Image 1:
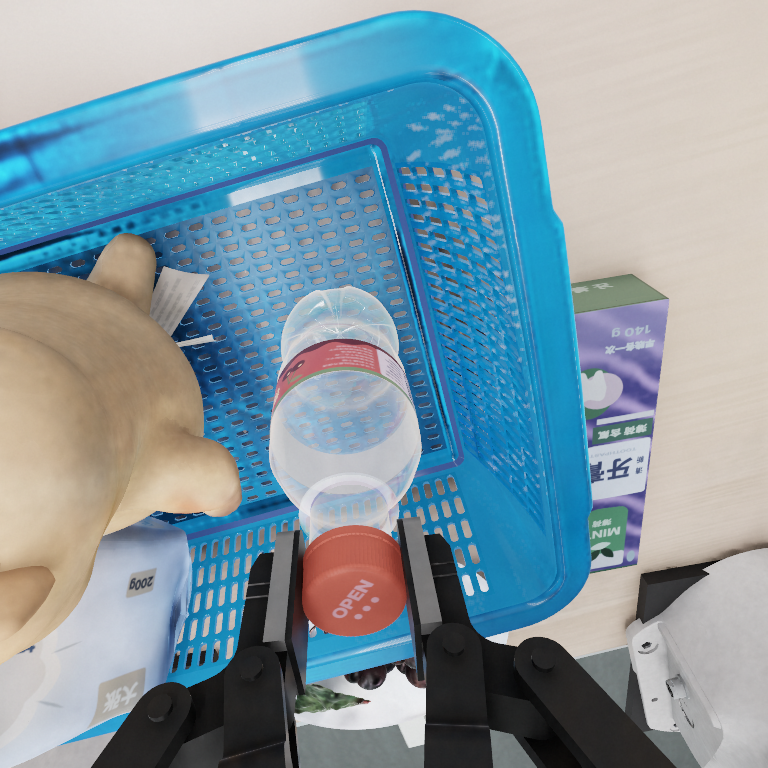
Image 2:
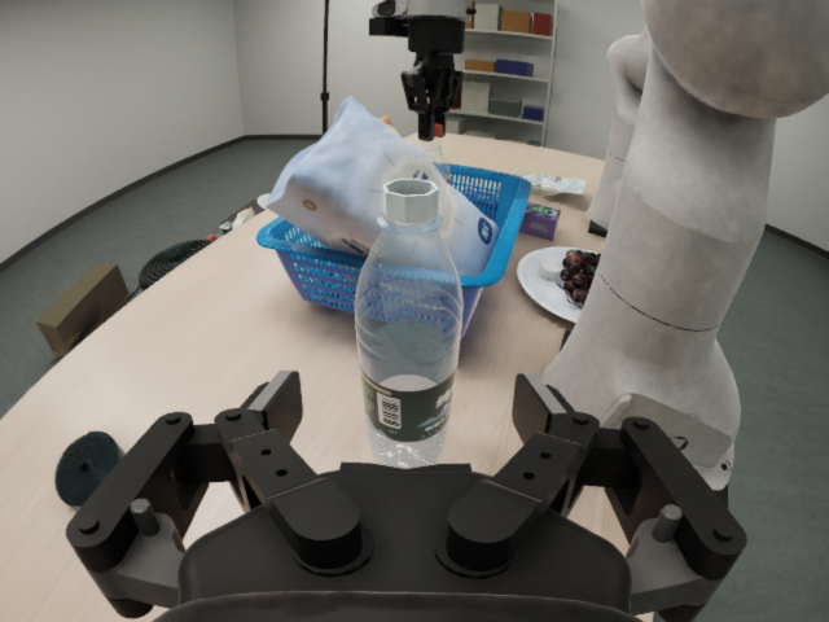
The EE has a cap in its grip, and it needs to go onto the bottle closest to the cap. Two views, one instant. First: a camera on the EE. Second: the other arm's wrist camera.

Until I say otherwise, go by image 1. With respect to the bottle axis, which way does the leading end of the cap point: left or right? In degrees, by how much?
right, 1°
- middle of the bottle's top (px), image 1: [349, 515]
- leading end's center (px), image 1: [353, 561]
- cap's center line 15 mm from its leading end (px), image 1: [355, 605]
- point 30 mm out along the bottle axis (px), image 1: [353, 590]
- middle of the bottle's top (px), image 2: [432, 147]
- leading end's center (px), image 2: [432, 134]
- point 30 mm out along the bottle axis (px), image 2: [432, 127]
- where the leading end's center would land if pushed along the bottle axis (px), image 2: [432, 147]
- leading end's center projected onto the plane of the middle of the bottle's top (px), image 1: [350, 515]
